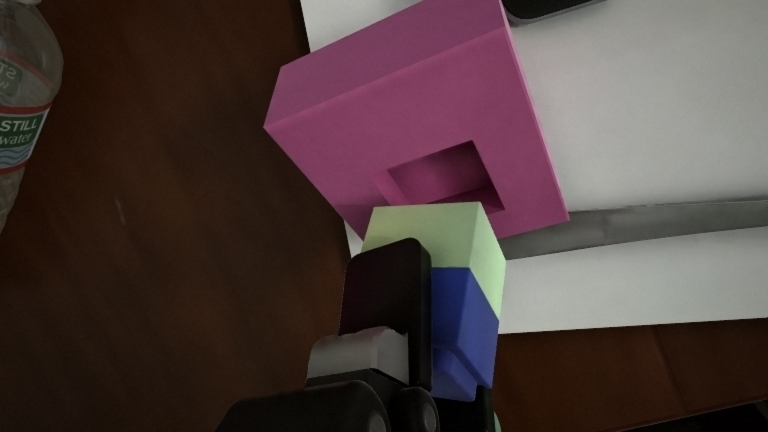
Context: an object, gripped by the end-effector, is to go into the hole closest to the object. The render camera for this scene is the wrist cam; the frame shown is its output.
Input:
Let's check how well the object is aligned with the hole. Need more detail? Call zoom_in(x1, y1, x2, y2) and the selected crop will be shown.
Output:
zoom_in(310, 60, 600, 350)
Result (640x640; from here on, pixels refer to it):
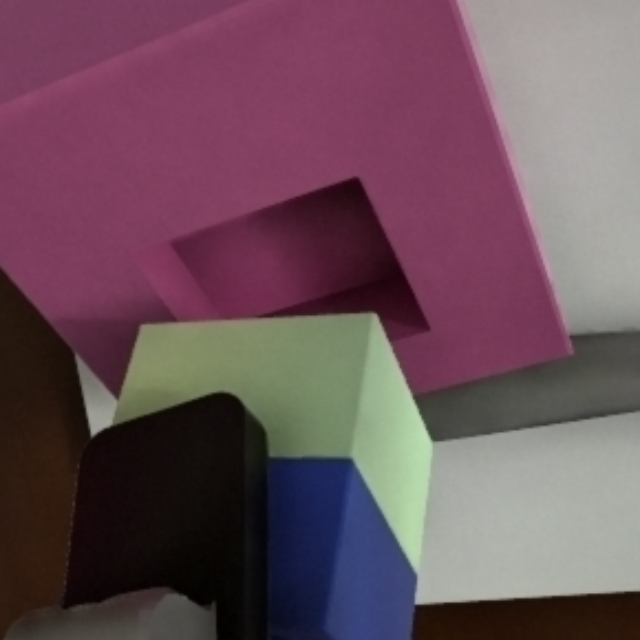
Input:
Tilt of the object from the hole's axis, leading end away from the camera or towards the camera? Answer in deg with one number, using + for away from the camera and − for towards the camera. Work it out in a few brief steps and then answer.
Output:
Leading end at [291, 385]
10 mm back along its center line: [278, 449]
If it were straight, that would be at [294, 446]
The difference has a component of 4.8 px away from the camera
At about 4.38 px/mm, that's 4.8 / 4.38 = 1.1 mm
Its rear end leans asin(1.1 / 10) = 6° that way, so its leading end points towards the camera
So: -6
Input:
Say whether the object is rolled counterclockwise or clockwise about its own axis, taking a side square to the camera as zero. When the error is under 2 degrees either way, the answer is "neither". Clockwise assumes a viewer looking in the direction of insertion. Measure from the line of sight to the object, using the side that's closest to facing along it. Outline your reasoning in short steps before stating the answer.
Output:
Across its leading end, its midline runs from [185, 387] to [407, 382]
Square to the camera, that would run from [176, 362] to [408, 408]
So it's rolled about 24° counterclockwise
So: counterclockwise
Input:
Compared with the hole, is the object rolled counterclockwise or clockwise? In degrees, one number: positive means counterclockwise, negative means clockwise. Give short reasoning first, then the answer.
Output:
Across its leading end, its midline runs from [185, 387] to [407, 382]
Matched to the hole, that would run from [188, 391] to [405, 378]
So it's rolled about 4° clockwise
So: -4
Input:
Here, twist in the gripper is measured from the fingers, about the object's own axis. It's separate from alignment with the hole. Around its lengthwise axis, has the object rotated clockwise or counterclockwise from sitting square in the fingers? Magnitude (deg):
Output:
clockwise, 7 degrees
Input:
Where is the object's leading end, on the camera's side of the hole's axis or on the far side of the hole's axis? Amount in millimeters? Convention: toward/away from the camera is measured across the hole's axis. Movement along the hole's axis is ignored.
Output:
far side, 3.0 mm
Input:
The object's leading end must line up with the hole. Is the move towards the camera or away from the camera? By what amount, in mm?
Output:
towards, 3.0 mm
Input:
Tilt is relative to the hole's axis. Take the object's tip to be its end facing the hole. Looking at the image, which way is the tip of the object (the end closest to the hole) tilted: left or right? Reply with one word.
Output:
right
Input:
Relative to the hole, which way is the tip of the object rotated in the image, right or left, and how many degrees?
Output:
Right, 12 degrees
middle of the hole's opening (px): [285, 293]
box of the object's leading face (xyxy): [139, 310, 433, 443]
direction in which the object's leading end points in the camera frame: [0.23, -0.83, 0.51]
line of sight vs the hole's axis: 47 degrees
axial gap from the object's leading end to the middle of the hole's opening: 14.1 mm
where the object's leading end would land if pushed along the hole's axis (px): [286, 307]
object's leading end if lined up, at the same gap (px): [289, 371]
